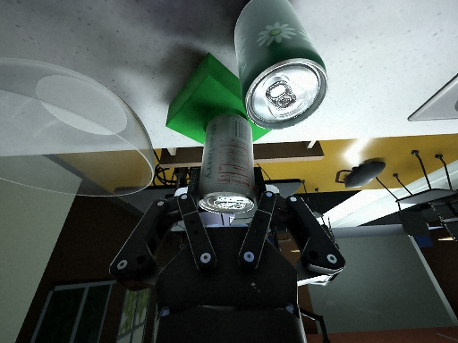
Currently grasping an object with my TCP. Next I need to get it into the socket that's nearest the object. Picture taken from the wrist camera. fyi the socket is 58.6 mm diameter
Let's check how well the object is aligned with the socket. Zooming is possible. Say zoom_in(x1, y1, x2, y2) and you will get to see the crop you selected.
zoom_in(120, 50, 280, 210)
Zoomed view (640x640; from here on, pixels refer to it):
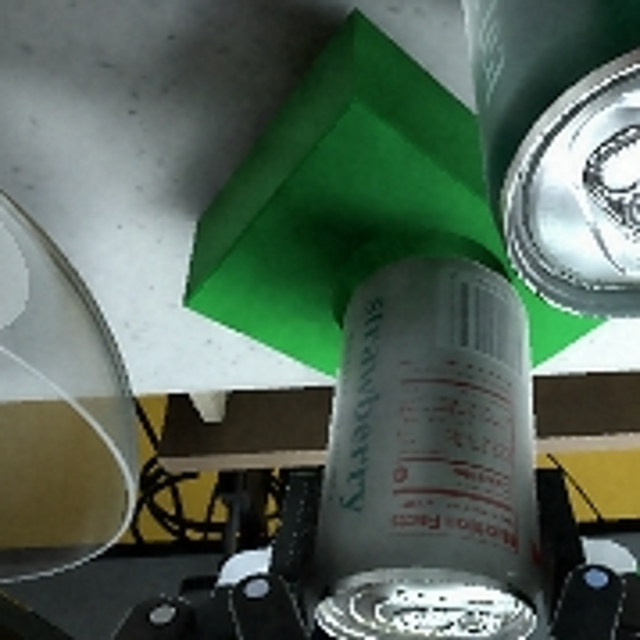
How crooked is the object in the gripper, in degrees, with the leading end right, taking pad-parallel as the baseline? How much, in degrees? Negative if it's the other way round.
2
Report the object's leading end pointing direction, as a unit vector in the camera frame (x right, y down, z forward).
[0.03, -0.86, 0.51]
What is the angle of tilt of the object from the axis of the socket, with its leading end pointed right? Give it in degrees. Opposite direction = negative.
4
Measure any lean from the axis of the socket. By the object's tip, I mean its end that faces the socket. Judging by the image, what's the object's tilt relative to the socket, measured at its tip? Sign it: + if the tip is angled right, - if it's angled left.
4°
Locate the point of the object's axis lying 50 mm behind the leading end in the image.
[432, 437]
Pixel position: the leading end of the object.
[437, 309]
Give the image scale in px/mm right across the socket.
3.1
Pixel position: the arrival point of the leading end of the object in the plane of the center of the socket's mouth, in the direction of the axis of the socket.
[436, 300]
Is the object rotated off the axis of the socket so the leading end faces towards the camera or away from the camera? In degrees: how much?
away, 1°
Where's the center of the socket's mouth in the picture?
[421, 303]
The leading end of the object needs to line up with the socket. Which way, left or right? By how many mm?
left, 4.8 mm
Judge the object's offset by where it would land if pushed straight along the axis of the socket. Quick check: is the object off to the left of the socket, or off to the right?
It's off to the right.
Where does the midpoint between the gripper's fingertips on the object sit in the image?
[427, 488]
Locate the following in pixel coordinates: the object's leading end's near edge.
[434, 250]
